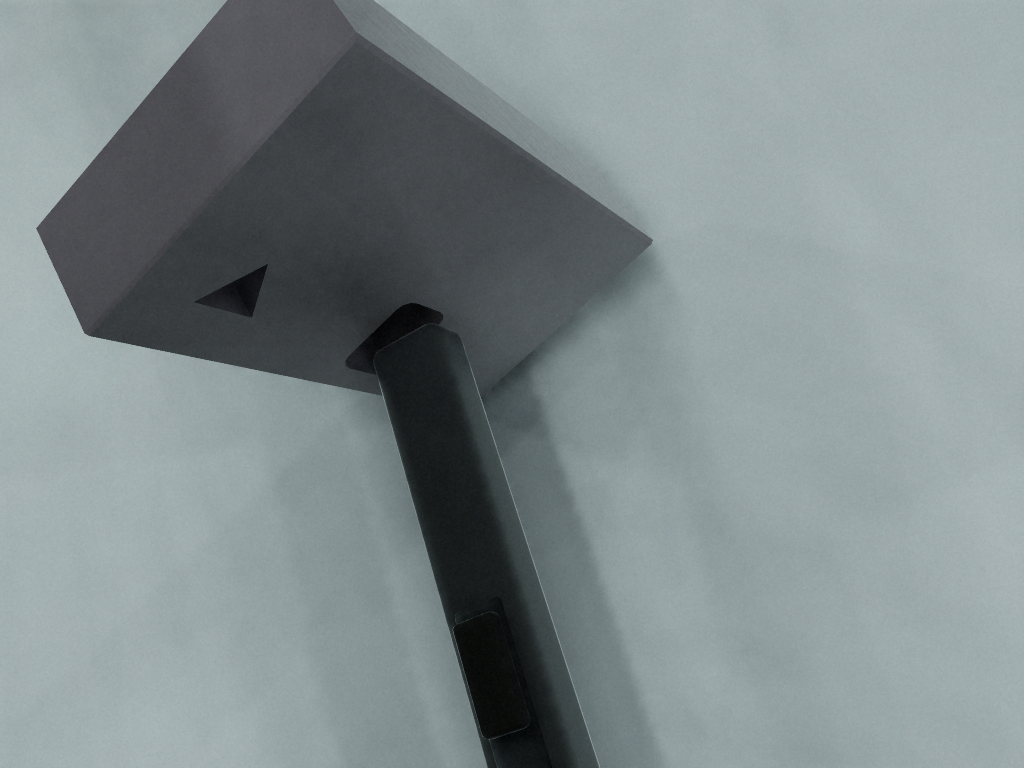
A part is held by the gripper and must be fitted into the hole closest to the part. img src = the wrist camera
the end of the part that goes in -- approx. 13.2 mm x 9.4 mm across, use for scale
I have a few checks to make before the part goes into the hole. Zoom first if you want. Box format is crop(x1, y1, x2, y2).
crop(200, 50, 720, 570)
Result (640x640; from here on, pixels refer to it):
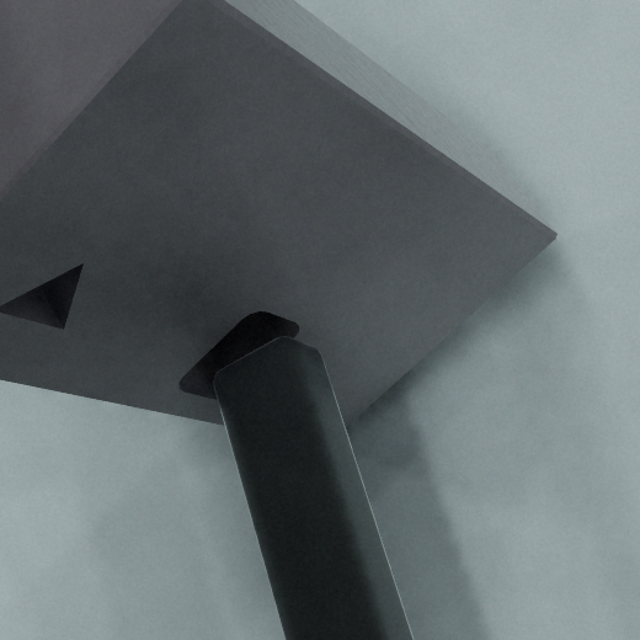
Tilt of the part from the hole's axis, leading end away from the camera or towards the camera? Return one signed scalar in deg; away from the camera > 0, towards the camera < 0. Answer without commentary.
-2.5
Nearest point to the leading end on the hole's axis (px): (252,377)
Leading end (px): (263,357)
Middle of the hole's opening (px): (239,357)
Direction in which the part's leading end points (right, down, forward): [-0.30, -0.88, 0.36]
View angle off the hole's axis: 60.8 degrees
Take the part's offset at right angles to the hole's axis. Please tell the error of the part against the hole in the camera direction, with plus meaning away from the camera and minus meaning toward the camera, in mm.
-2.9 mm
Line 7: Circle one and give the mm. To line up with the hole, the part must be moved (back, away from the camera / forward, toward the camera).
Back, away from the camera, 2.9 mm
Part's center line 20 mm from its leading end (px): (306,497)
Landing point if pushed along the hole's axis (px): (251,337)
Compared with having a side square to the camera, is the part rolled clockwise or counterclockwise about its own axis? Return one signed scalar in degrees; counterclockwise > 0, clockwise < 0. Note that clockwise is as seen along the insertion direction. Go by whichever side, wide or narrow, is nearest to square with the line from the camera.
30.0
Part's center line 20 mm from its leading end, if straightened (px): (340,478)
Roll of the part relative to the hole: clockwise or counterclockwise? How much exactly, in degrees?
0.1 degrees counterclockwise
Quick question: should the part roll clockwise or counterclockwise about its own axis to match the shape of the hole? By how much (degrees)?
0.1 degrees clockwise
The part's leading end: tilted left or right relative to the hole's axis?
Right
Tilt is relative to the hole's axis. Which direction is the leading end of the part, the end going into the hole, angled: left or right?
right
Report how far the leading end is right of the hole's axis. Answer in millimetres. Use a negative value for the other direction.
2.6
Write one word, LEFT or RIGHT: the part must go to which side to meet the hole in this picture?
LEFT
